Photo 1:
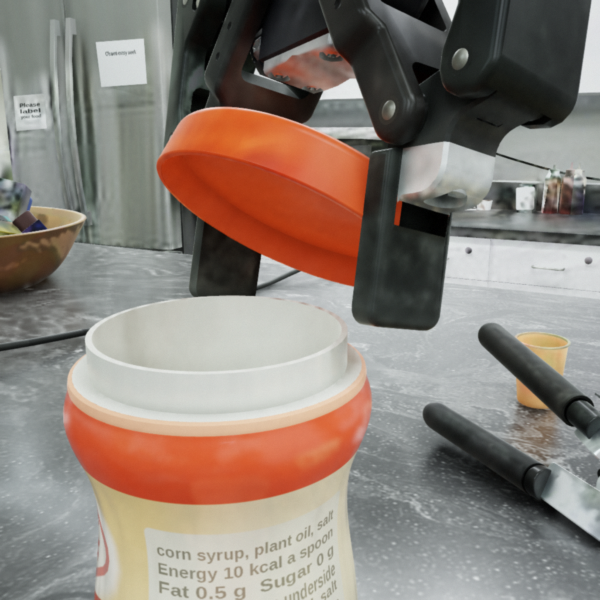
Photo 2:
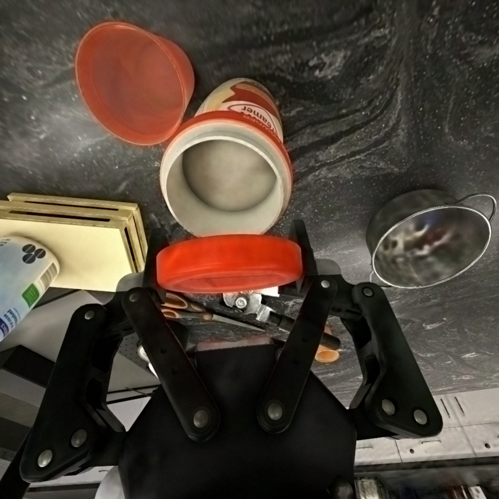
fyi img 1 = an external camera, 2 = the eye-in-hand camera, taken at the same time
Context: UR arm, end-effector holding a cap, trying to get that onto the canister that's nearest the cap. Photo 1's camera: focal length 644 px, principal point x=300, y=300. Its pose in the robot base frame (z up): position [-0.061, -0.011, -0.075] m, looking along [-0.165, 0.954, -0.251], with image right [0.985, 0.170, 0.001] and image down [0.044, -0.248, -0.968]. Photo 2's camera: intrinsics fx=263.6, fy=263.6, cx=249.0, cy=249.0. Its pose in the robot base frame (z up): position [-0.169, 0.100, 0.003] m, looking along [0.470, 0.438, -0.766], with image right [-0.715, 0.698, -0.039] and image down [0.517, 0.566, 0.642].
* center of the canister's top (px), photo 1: x=219, y=326
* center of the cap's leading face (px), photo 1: x=284, y=230
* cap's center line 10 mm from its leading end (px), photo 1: x=299, y=198
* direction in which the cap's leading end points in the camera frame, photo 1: [-0.39, 0.90, -0.19]
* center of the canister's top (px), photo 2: x=223, y=198
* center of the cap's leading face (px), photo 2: x=230, y=257
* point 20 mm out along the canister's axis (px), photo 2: x=218, y=218
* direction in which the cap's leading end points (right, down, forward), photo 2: [-0.07, -0.96, 0.27]
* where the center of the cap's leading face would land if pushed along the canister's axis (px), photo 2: x=233, y=233
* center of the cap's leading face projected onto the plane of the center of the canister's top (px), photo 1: x=284, y=308

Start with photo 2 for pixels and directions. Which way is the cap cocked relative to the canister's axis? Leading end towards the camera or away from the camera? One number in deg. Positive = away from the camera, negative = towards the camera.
-32.7

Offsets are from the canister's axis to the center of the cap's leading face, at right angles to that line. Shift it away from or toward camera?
Toward

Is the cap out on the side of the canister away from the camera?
Yes

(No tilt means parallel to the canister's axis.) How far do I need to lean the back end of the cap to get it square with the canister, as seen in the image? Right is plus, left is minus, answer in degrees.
-12.4°

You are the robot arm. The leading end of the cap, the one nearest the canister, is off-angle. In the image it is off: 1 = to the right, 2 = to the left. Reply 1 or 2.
2
